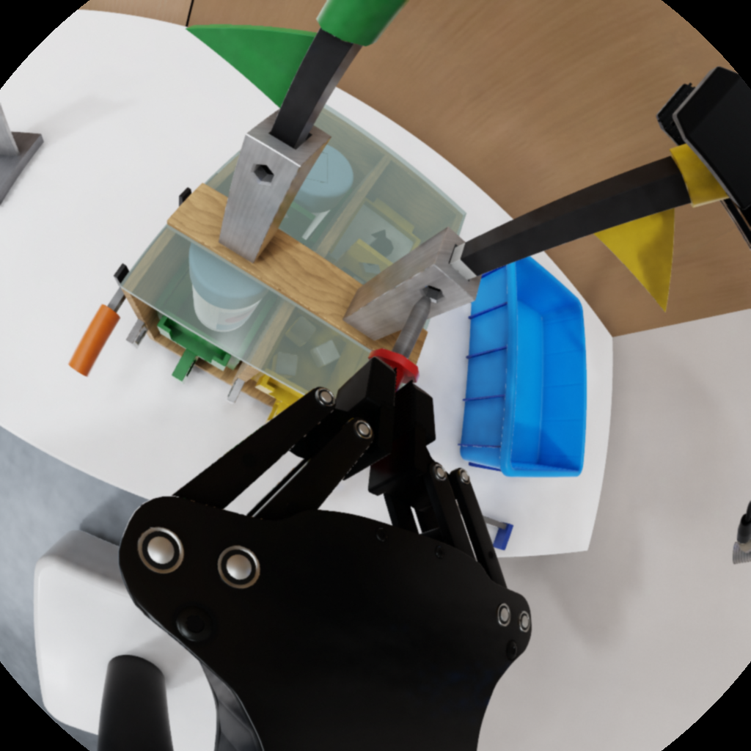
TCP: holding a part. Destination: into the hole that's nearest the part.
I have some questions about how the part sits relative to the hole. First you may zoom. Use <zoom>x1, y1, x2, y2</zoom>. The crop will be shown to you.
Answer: <zoom>360, 280, 480, 400</zoom>
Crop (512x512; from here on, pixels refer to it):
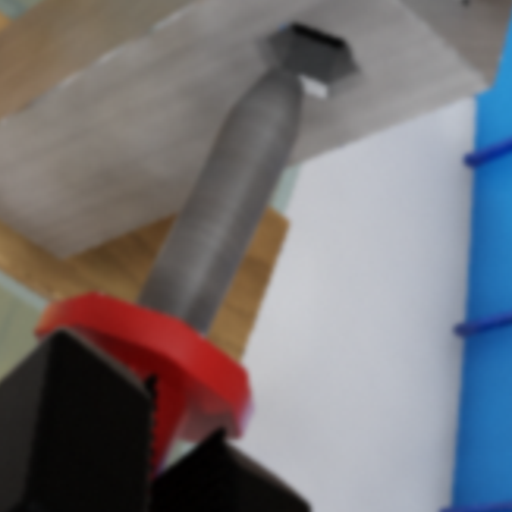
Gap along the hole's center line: 1.9 mm
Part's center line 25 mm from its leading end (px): (164, 331)

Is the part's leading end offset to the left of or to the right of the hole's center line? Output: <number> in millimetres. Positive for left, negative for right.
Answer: 1.3

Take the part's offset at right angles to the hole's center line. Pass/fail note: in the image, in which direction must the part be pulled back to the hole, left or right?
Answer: Right

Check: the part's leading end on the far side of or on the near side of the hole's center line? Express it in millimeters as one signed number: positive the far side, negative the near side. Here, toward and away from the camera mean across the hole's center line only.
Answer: 0.9

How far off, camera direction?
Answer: 0.9 mm too far from the camera.
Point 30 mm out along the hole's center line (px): (193, 375)
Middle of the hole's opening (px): (309, 60)
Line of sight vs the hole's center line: 54°

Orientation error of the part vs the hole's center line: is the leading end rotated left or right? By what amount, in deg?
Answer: Right, 4°

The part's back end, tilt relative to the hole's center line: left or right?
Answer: Left
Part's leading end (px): (286, 78)
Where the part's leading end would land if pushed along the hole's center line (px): (292, 60)
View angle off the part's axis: 57°

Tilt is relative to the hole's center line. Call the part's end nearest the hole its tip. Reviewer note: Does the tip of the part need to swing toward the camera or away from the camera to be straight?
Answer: The tip needs to swing 2° away from the camera.
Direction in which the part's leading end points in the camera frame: [0.43, -0.85, 0.30]
